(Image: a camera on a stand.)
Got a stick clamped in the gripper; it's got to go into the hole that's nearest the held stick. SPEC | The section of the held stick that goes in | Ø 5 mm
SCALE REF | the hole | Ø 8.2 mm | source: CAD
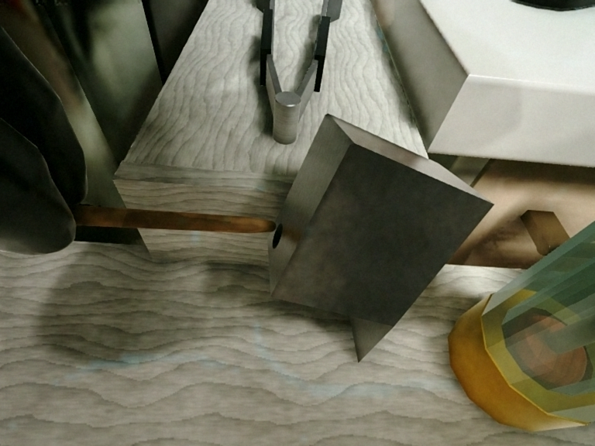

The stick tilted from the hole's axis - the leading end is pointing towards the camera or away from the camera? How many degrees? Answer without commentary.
5 deg away
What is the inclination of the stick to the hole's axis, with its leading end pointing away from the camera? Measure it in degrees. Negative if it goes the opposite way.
5
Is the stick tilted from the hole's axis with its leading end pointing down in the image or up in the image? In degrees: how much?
13 deg up
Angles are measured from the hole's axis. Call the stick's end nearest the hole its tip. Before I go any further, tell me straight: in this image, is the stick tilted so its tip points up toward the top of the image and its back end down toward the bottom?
Yes
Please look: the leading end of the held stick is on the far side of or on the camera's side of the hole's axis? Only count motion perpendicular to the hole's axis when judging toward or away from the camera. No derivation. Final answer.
far side
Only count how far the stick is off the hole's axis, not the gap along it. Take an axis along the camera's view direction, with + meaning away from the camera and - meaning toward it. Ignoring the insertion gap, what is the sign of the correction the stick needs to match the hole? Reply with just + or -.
-
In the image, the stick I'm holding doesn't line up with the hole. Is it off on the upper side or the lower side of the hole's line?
upper
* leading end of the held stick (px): (275, 226)
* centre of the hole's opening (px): (277, 235)
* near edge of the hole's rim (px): (280, 237)
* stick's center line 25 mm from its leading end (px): (191, 221)
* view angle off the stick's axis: 71 deg
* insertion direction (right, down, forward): [0.91, 0.29, 0.30]
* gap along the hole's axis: 0.8 mm
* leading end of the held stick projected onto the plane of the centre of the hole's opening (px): (278, 227)
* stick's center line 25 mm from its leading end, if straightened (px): (194, 201)
